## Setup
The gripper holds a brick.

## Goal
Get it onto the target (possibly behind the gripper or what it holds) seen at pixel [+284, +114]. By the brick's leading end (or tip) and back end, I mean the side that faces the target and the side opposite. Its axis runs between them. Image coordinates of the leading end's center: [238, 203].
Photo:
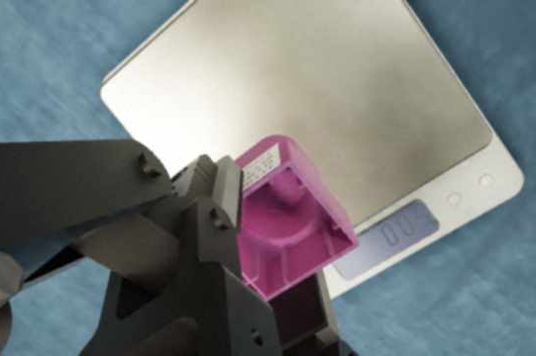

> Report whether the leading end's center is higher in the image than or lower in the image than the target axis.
Lower
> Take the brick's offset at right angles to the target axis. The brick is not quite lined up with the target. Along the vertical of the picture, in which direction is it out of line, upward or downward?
Downward
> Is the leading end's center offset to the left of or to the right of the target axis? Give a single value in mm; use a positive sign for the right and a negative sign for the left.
-14.9
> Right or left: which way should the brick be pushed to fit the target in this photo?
It should be pushed to the right.
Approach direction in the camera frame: [0.16, -0.28, 0.95]
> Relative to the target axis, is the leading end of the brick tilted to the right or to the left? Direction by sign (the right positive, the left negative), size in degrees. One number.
-4.2
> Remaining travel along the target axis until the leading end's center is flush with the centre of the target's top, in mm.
Unclear from nearly end-on: roughly 0 to 8 mm. A look from the side would help.
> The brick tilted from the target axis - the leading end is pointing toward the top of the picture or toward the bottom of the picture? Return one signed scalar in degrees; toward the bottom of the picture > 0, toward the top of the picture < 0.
-7.4
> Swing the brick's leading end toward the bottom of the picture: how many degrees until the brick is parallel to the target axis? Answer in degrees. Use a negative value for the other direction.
7.4
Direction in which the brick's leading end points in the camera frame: [0.08, -0.40, 0.91]
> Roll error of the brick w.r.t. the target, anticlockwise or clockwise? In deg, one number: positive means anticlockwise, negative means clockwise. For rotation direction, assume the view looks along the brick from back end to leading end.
1.1
